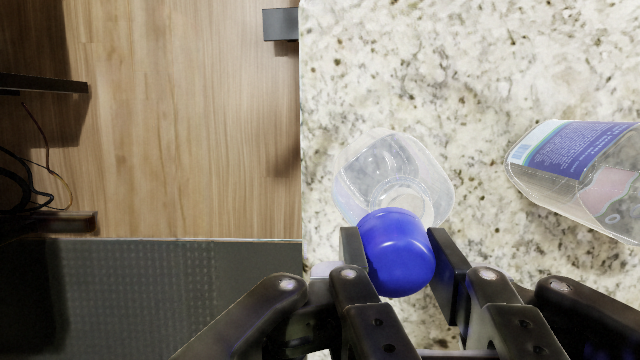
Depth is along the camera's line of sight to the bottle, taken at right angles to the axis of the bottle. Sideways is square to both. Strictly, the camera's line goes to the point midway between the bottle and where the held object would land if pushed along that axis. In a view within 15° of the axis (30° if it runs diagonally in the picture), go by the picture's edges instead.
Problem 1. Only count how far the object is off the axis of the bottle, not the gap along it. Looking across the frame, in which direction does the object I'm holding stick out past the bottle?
To the left.
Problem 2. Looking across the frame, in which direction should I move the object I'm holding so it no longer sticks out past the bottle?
To the right.
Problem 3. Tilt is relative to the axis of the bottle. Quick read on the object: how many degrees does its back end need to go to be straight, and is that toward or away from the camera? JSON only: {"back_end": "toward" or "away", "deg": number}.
{"back_end": "toward", "deg": 19}
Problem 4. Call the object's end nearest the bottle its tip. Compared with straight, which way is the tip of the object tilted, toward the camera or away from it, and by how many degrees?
Toward the camera, 19°
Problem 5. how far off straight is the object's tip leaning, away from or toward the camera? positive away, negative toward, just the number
-19°
